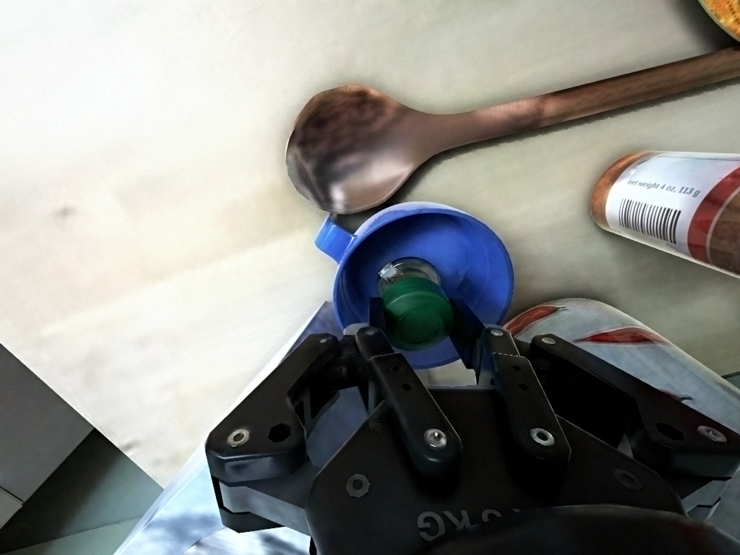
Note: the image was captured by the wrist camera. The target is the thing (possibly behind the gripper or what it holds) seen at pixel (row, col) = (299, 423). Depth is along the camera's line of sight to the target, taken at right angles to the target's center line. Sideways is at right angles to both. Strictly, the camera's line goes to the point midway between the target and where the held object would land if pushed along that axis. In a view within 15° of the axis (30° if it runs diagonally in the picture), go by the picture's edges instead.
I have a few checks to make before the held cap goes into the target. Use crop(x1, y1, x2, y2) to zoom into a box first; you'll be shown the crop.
crop(220, 90, 580, 450)
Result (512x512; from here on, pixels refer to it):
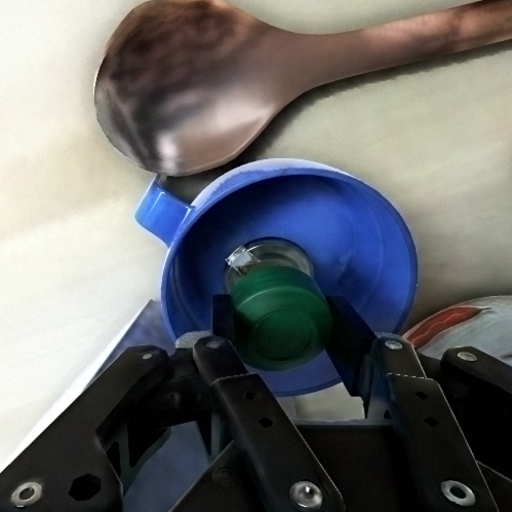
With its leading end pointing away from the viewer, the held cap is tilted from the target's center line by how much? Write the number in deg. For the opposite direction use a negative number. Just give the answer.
-4
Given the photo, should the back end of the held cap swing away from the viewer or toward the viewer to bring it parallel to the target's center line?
toward
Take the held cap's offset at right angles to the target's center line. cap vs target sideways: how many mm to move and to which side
7.7 mm, right
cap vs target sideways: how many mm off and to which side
7.7 mm, left
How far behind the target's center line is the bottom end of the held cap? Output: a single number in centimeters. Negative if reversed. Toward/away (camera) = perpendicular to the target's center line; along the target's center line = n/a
+0.01
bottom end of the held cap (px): x=273, y=307
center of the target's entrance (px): x=290, y=297
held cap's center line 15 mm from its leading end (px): x=280, y=330
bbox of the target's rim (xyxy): [166, 174, 412, 393]
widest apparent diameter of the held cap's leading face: 98 px
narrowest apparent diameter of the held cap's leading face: 79 px
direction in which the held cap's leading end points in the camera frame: [-0.03, -0.49, 0.87]
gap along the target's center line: 0.28 cm
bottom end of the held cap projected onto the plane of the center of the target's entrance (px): x=272, y=304
